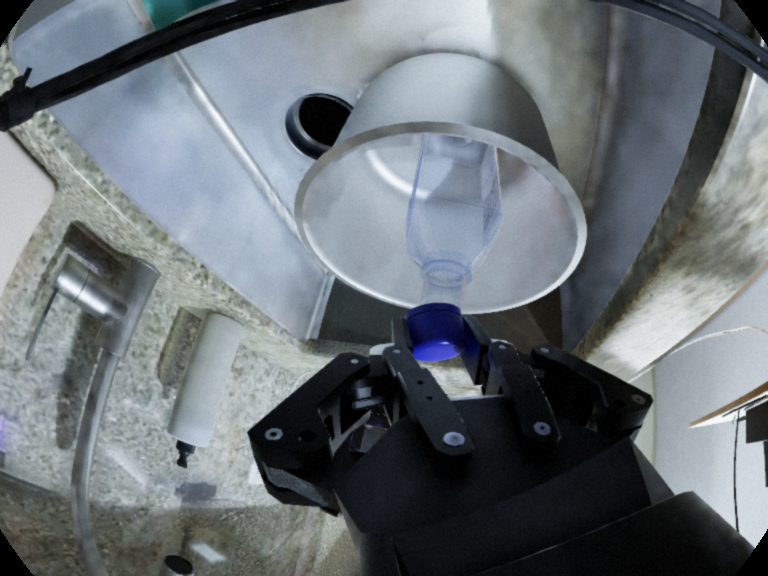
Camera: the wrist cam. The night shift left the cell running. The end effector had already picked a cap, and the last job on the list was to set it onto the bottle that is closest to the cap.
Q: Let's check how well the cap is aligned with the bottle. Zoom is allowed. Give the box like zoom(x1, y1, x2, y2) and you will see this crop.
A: zoom(390, 250, 500, 360)
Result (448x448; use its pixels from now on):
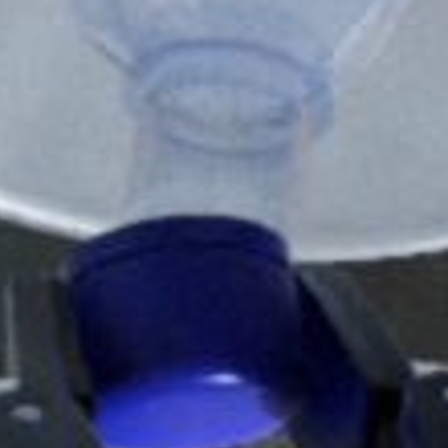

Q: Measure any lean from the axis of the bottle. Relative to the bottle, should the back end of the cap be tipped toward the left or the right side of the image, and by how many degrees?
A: Toward the left side, 13 degrees

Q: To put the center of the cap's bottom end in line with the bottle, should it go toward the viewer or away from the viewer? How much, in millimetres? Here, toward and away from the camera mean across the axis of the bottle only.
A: away, 4.4 mm

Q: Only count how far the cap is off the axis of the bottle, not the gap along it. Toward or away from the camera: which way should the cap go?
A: Away from the camera

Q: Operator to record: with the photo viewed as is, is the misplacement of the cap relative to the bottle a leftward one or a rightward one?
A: Leftward
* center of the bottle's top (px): [213, 226]
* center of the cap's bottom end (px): [175, 269]
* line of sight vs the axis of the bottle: 64°
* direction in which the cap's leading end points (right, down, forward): [-0.03, -0.86, 0.51]
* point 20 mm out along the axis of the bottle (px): [197, 358]
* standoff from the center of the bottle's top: 9.3 mm
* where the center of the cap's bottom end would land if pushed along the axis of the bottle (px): [183, 208]
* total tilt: 13°
